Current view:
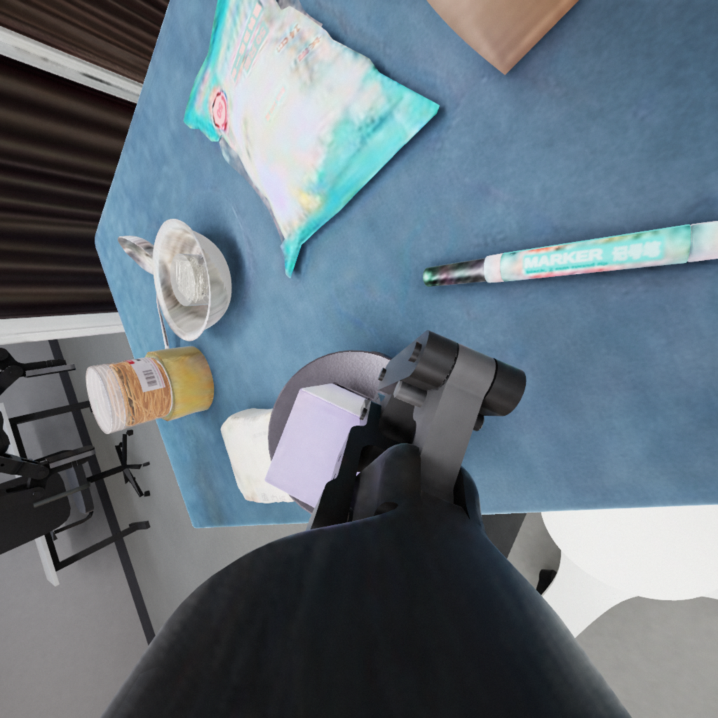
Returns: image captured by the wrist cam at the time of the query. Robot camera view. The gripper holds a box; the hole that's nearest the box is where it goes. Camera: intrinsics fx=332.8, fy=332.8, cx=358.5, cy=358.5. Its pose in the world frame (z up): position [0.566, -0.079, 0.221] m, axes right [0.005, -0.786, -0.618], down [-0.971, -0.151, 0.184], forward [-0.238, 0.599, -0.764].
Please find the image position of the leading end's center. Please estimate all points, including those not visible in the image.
[351, 436]
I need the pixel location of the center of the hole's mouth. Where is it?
[352, 434]
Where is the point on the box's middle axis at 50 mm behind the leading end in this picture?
[325, 457]
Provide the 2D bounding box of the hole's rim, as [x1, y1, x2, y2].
[299, 381, 404, 490]
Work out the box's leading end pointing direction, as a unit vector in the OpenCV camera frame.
[0.23, 0.02, 0.97]
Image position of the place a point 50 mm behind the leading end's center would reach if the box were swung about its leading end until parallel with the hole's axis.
[344, 443]
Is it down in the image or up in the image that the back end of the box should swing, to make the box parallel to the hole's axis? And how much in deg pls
up, 8 degrees
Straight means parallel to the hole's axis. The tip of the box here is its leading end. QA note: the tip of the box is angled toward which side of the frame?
Right
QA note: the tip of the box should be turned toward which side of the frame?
Left
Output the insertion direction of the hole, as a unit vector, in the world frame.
[-0.39, 0.54, -0.75]
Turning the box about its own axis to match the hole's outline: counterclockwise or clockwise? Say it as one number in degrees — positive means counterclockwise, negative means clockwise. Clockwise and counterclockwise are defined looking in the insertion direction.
0
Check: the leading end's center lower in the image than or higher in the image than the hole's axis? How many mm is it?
lower, 1 mm
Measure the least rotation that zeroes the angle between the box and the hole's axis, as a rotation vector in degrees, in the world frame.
[10, 9, 1]
